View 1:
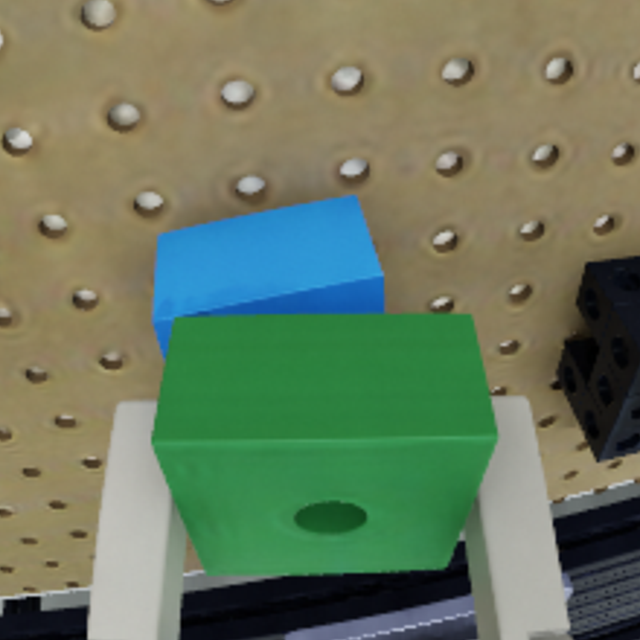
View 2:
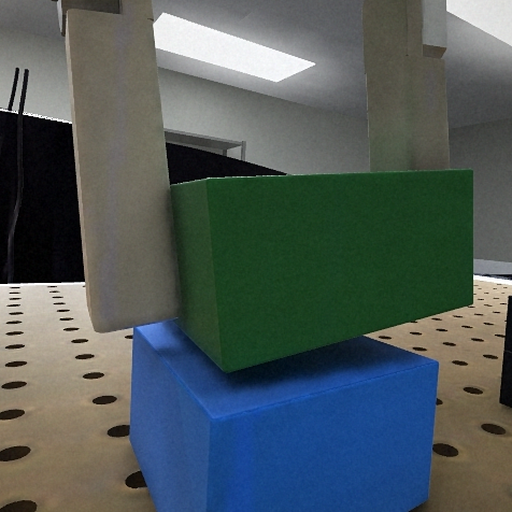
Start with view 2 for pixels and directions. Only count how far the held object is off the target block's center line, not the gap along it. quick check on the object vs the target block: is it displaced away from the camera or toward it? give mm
away from the camera, 7.4 mm
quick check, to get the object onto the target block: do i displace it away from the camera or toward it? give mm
toward the camera, 7.4 mm
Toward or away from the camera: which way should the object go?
Toward the camera
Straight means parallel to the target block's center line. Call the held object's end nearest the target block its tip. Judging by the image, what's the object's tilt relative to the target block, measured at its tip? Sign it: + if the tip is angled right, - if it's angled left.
7°
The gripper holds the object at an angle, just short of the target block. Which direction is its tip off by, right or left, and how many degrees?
Right, 7 degrees
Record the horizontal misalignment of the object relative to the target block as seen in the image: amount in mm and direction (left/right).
7.1 mm right
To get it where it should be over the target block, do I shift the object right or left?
left
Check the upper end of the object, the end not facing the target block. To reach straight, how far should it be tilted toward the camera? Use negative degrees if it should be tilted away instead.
-5°
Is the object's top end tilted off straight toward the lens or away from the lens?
Toward the lens, 5 degrees.
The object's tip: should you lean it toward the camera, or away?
toward
